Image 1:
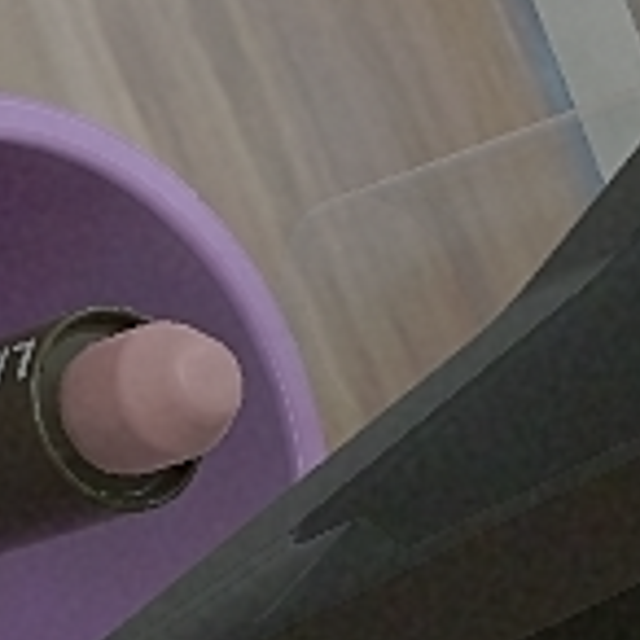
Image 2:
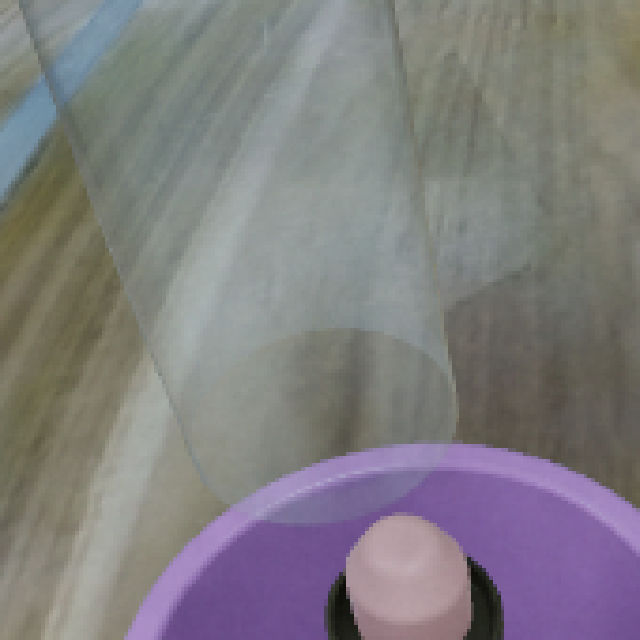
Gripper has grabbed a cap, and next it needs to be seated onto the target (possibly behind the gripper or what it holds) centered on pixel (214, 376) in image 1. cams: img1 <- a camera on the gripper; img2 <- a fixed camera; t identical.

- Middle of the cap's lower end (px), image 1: [382, 327]
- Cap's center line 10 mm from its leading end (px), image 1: [488, 292]
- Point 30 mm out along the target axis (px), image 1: [521, 279]
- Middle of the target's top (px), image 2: [400, 539]
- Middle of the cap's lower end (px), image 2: [320, 417]
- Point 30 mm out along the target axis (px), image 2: [345, 216]
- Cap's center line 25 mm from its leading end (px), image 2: [233, 105]
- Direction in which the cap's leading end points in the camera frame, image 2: [0.13, 0.61, 0.78]
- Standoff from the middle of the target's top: 12.5 mm
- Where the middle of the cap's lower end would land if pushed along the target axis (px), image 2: [346, 530]
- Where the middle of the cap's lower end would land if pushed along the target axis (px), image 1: [260, 366]
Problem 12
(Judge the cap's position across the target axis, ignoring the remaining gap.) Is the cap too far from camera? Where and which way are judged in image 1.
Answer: Yes
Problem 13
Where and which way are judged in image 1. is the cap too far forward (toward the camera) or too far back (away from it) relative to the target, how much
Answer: too far back, 4.5 mm
